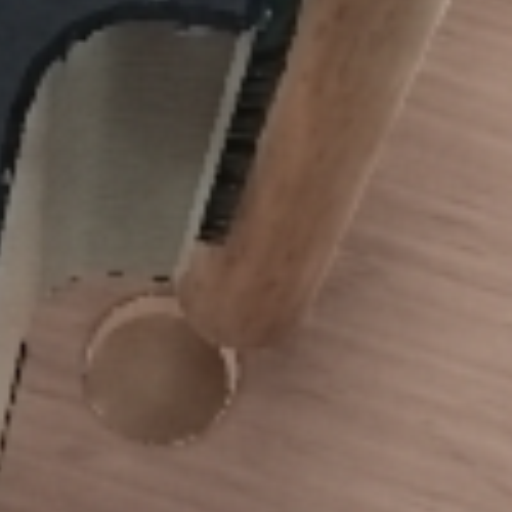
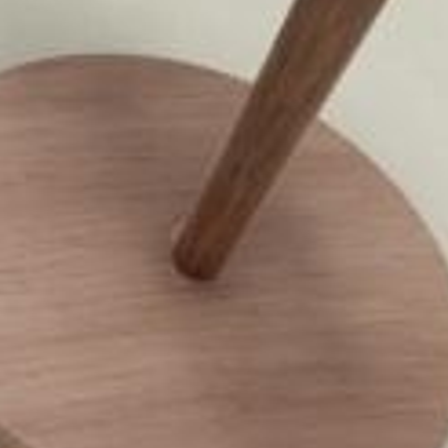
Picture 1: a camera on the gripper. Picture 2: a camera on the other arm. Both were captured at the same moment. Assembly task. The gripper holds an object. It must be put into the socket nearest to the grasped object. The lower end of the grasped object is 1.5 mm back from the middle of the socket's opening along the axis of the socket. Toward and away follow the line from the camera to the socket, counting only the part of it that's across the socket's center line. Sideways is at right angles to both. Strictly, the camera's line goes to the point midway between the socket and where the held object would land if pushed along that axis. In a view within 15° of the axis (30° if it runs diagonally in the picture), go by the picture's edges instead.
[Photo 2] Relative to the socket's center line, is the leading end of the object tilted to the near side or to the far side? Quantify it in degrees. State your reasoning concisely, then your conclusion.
If it were straight, the object would be seen about 43° from end-on
It's seen about 40° from end-on
Its top leans 43 - 40 = 3° to the near side, so its leading end points to the far side
Answer: far side, 3 degrees
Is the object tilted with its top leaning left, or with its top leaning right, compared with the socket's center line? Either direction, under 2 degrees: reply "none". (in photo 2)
right
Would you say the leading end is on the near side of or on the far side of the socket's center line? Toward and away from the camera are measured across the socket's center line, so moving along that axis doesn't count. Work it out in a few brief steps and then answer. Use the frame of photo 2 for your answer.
Leading end at (196, 261), socket at (198, 236)
Gap along the axis ≈ 1.5 mm
Pushed straight in, it lands at (194, 265)
Its miss has a component of 28.2 px to the near side
Scale that way ≈ 2.97 px/mm
Offset = 28.2 / 2.97 = 9.5 mm
Answer: near side
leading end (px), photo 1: (244, 283)
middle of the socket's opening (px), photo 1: (161, 367)
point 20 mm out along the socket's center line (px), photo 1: (171, 327)
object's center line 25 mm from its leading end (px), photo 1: (274, 197)
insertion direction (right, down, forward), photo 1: [-0.15, 0.29, 0.95]
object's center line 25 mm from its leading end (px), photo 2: (232, 195)
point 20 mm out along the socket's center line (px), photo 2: (222, 179)
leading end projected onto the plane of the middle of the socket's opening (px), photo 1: (243, 286)
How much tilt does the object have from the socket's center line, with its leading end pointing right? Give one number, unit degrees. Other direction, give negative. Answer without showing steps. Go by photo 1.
-1
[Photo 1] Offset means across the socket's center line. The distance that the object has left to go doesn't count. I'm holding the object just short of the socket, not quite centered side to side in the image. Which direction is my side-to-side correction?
Leftward.
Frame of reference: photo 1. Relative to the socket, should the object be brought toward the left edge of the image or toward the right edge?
It should be brought toward the left edge.
